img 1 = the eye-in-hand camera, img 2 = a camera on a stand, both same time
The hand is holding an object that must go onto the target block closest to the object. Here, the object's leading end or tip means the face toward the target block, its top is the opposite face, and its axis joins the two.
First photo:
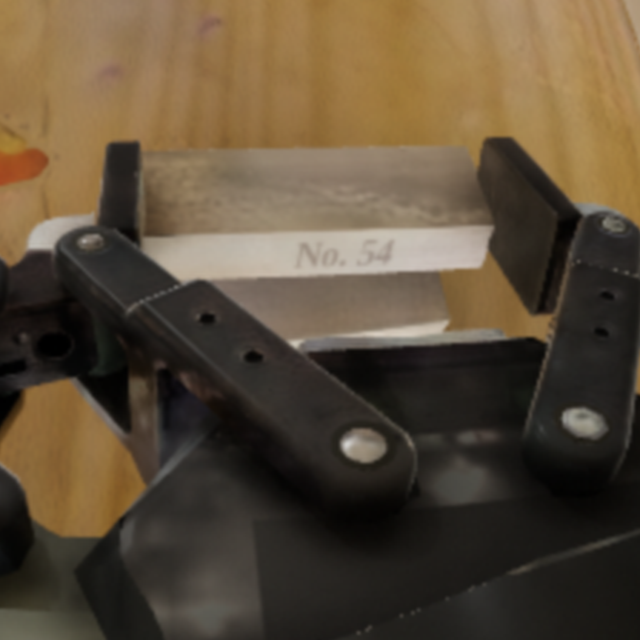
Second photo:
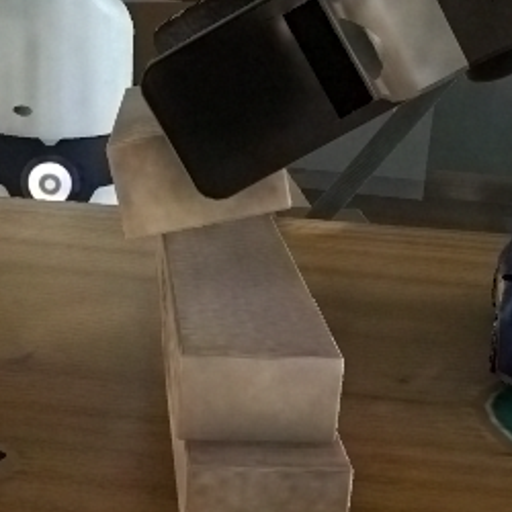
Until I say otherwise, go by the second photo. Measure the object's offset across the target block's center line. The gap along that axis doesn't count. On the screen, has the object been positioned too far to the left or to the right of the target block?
It has been positioned too far to the left.
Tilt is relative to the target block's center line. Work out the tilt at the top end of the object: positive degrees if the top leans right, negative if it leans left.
-14°
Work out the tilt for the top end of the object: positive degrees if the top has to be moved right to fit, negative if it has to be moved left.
+14°
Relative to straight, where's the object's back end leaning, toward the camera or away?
It's leaning away from the camera.
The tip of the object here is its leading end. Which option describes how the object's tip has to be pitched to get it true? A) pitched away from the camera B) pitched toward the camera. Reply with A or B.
A
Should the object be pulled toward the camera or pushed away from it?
pulled
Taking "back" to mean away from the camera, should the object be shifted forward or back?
forward
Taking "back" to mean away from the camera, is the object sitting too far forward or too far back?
too far back
